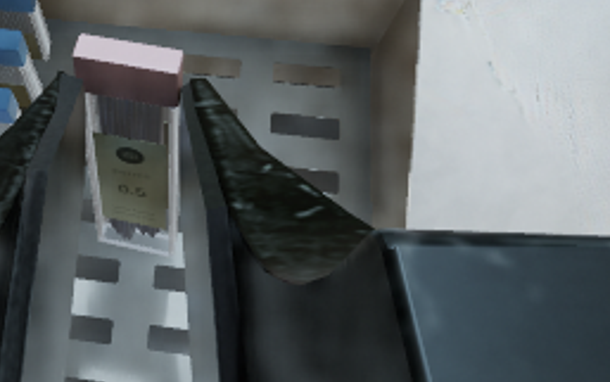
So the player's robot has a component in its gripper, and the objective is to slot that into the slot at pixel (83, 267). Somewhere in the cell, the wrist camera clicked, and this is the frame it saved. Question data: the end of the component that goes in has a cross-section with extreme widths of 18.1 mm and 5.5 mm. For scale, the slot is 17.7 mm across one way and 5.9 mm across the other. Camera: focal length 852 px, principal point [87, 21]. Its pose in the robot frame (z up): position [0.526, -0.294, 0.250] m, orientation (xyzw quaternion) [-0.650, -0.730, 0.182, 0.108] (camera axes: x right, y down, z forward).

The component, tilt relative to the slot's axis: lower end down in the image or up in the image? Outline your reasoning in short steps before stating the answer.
Lower end at [137, 240]
50 mm back along its center line: [131, 127]
If it were straight, that would be at [130, 192]
The difference has a component of 68.0 px up in the image
At about 5.3 px/mm, that's 68.0 / 5.3 = 12.8 mm
Its top leans asin(12.8 / 50) = 15° that way, so its lower end points down in the image
Final answer: down

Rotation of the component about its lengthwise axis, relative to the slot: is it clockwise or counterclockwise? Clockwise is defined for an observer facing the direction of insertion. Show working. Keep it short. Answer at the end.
Across its lower end, its midline runs from [100, 232] to [175, 248]
Matched to the slot, that would run from [99, 235] to [176, 244]
So it's rolled about 6° clockwise
Final answer: clockwise

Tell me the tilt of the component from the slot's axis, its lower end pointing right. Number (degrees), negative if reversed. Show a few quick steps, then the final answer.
Lower end at [137, 240]
50 mm back along its center line: [131, 127]
If it were straight, that would be at [130, 192]
The difference has a component of 2.1 px right
At about 5.42 px/mm, that's 2.1 / 5.42 = 0.4 mm
Its top leans asin(0.4 / 50) = 0° that way
Final answer: 0

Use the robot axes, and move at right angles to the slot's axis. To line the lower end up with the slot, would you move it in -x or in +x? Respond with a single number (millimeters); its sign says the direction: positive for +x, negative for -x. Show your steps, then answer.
Move right ≈ -13.8 mm, along [-0.13, 0.99, 0.00]
Move down in the image ≈ 4.3 mm, along [0.99, 0.13, 0.00]
x: -13.8 × -0.13 + 4.3 × 0.99 = 6.1 mm
Final answer: +6.1

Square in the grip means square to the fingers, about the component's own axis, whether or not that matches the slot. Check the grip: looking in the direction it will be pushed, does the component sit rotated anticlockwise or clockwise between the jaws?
It sits rotated clockwise between the jaws.

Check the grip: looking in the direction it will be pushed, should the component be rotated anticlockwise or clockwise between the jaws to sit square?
It should be rotated anticlockwise between the jaws.

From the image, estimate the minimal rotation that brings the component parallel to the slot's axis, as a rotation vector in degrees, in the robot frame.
[-2, 15, 0]

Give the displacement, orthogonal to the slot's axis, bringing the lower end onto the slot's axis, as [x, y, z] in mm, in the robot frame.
[6.1, -13.1, 0.0]

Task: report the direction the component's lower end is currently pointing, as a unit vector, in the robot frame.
[0.26, 0.03, -0.97]

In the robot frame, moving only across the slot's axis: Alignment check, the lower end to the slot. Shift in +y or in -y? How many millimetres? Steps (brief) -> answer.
Move right ≈ -13.8 mm, along [-0.13, 0.99, 0.00]
Move down in the image ≈ 4.3 mm, along [0.99, 0.13, 0.00]
y: -13.8 × 0.99 + 4.3 × 0.13 = -13.1 mm
Final answer: -y, 13.1 mm

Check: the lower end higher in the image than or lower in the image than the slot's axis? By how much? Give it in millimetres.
higher, 4.3 mm

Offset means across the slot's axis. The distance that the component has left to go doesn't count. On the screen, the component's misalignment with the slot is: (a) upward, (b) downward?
(a) upward

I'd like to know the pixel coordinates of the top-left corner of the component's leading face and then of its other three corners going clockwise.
[103, 221], [178, 237], [173, 259], [97, 242]

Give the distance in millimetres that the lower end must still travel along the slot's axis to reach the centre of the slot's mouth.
Can't tell exactly from nearly end-on: about 0 to 22 mm. A look from the side would help.

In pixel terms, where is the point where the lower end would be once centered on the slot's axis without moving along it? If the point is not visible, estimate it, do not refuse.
[79, 259]

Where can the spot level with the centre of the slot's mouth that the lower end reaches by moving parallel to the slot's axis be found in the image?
[139, 248]
